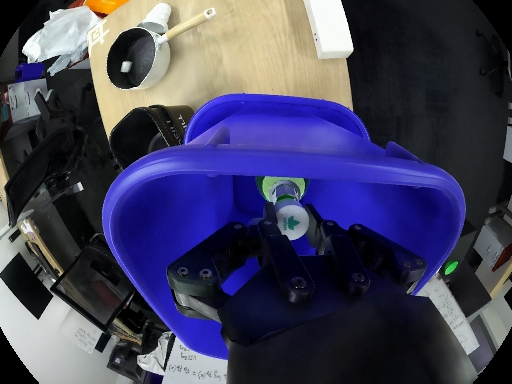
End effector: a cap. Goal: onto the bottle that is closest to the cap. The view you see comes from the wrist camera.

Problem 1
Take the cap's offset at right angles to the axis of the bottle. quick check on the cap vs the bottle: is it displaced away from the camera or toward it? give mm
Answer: away from the camera, 2 mm

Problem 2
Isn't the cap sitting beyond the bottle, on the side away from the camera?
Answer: Yes

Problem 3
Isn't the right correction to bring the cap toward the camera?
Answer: Yes

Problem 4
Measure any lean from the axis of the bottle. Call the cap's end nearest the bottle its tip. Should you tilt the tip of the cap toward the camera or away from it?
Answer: toward

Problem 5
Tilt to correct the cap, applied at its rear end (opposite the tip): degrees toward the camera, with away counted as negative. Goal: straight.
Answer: -15°

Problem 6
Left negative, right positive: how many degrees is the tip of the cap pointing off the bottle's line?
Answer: -7°

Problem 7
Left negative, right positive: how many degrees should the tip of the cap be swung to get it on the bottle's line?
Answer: 7°

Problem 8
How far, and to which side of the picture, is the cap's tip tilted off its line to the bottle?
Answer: 7° to the left
